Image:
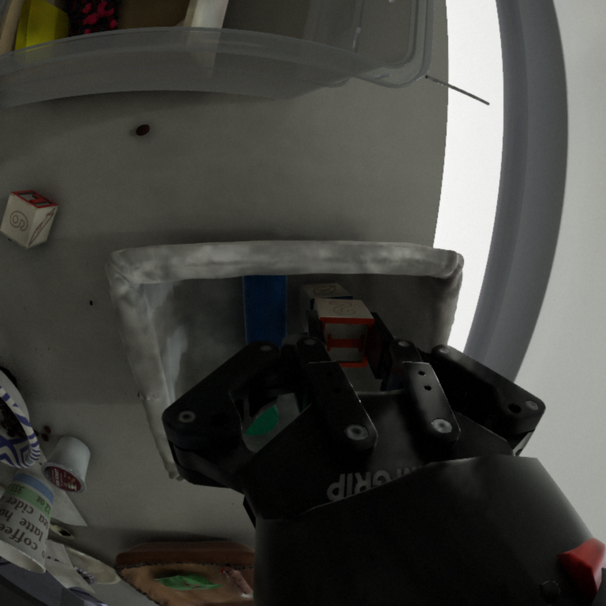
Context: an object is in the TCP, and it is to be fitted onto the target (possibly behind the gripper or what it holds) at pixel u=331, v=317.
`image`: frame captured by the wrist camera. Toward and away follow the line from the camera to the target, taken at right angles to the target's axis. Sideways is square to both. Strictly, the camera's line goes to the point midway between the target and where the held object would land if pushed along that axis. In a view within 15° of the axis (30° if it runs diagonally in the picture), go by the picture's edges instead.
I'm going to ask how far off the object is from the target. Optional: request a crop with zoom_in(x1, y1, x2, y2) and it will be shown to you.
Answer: zoom_in(270, 260, 380, 370)
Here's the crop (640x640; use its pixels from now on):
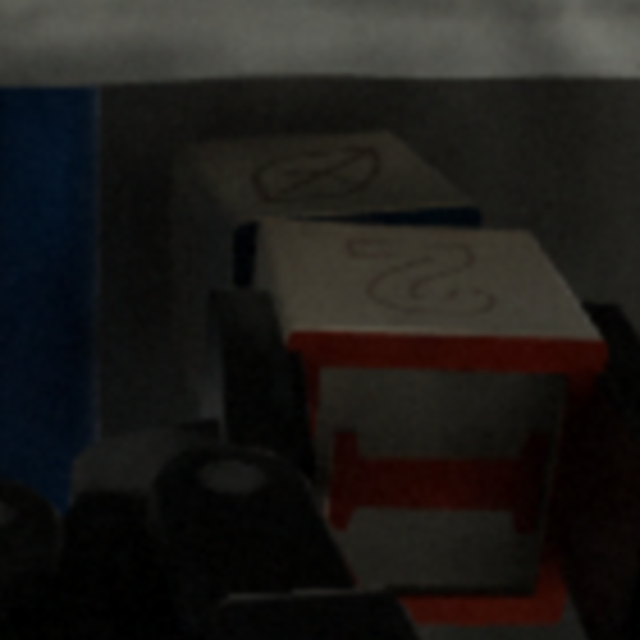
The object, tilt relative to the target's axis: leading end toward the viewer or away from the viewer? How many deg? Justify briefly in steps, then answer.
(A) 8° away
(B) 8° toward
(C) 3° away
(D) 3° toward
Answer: Leading end at [383, 357]
20 mm back along its center line: [413, 442]
If it were straight, that would be at [454, 442]
The difference has a component of 23.6 px toward the viewer
At about 8.49 px/mm, that's 23.6 / 8.49 = 2.8 mm
Its rear end leans asin(2.8 / 20) = 8° that way, so its leading end points away from the viewer
Answer: A
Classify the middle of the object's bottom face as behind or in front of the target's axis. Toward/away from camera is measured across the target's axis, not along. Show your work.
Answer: Leading end at [383, 357], target at [357, 335]
Gap along the axis ≈ 14.1 mm
Pushed straight on, it lands at [341, 306]
Its miss has a component of 32.6 px toward the viewer
Scale that way ≈ 7.59 px/mm
Offset = 32.6 / 7.59 = 4.3 mm
Answer: In front
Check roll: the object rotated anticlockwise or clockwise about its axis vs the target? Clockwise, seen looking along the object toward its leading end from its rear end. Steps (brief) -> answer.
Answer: Across its leading end, its midline runs from [247, 352] to [516, 361]
Matched to the target, that would run from [247, 359] to [517, 354]
So it's rolled about 3° clockwise
Answer: Clockwise
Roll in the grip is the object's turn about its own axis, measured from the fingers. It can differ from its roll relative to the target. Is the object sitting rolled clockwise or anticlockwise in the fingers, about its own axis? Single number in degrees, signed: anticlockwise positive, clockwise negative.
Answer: 0
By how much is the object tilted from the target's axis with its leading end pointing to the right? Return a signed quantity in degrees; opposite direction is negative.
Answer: +9
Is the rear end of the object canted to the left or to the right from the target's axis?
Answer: Left
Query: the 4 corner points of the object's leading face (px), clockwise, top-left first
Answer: [257, 219], [533, 230], [499, 483], [238, 478]
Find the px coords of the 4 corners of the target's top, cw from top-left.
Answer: [234, 224], [485, 203], [468, 435], [230, 465]
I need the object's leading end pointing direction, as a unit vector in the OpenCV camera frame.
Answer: [-0.04, -0.35, 0.94]
